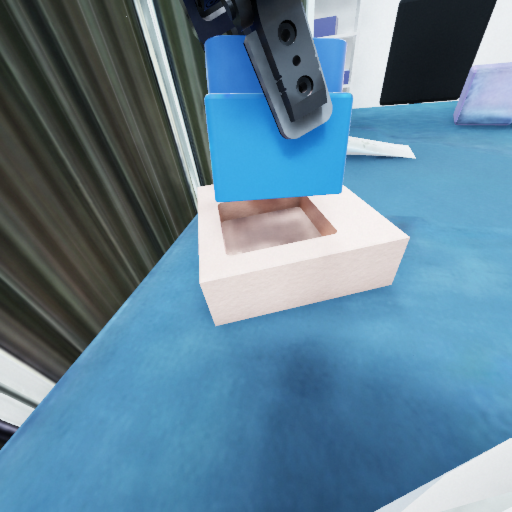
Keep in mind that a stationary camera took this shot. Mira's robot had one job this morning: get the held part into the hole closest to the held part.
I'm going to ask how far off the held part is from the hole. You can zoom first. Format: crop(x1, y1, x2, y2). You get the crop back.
crop(170, 90, 400, 320)
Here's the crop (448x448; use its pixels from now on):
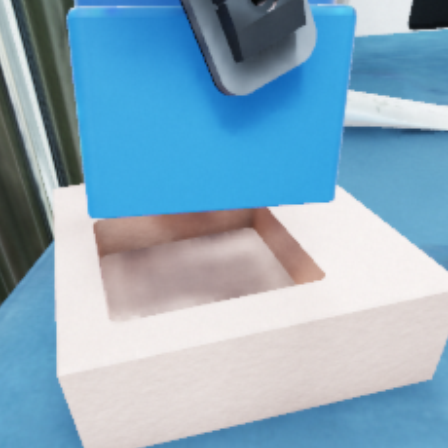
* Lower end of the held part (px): (190, 189)
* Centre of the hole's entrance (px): (194, 245)
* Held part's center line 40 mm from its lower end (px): (189, 39)
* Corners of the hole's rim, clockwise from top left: (91, 221), (252, 191), (329, 278), (109, 324)
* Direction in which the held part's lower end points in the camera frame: [0.03, 0.90, 0.43]
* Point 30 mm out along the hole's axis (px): (187, 158)

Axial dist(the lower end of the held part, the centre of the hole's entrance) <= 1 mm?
No
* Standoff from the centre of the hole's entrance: 20.0 mm
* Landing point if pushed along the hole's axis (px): (194, 245)

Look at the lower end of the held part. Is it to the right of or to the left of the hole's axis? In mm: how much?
Right, 0.3 mm

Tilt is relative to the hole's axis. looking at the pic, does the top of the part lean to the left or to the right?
right

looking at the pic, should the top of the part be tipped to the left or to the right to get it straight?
left

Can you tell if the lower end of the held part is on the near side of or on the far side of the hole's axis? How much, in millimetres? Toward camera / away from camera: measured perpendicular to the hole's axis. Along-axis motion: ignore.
0.0 mm

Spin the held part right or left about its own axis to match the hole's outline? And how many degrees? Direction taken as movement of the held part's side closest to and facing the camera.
Right, 1°

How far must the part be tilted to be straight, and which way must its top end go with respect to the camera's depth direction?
14 degrees, top end toward the camera

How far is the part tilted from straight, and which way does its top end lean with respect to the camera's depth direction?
14 degrees, top end away from the camera
